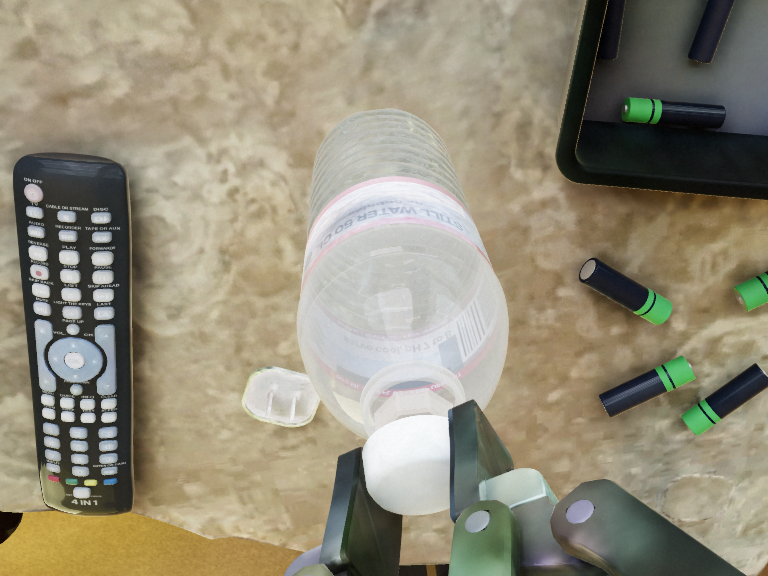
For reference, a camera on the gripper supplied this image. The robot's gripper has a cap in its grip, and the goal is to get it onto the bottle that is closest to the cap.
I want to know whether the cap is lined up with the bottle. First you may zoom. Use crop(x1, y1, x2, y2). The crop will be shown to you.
crop(320, 360, 500, 540)
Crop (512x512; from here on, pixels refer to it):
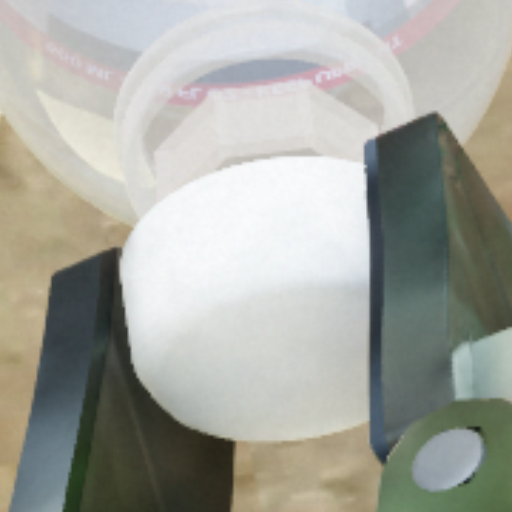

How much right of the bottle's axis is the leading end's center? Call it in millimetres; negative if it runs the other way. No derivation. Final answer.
-0.2

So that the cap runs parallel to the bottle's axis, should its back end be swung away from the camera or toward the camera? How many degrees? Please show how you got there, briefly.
If it were straight, the cap would be seen about 41° from end-on
It's seen about 56° from end-on
Its back end leans 56 - 41 = 15° away from the camera, so its leading end points toward the camera
Answer: toward, 15 deg

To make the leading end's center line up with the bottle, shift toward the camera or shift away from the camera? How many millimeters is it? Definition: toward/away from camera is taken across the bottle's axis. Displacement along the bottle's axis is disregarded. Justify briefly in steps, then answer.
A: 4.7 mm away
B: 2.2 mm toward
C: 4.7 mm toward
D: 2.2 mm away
Leading end at (277, 252), bottle at (276, 230)
Gap along the axis ≈ 5.4 mm
Pushed straight on, it lands at (271, 211)
Its miss has a component of 19.5 px toward the camera
Scale that way ≈ 8.9 px/mm
Offset = 19.5 / 8.9 = 2.2 mm
Answer: D
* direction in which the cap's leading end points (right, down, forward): [-0.11, -0.68, 0.72]
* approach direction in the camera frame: [-0.05, -0.49, 0.87]
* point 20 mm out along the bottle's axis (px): (298, 396)
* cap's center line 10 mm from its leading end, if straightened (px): (288, 335)
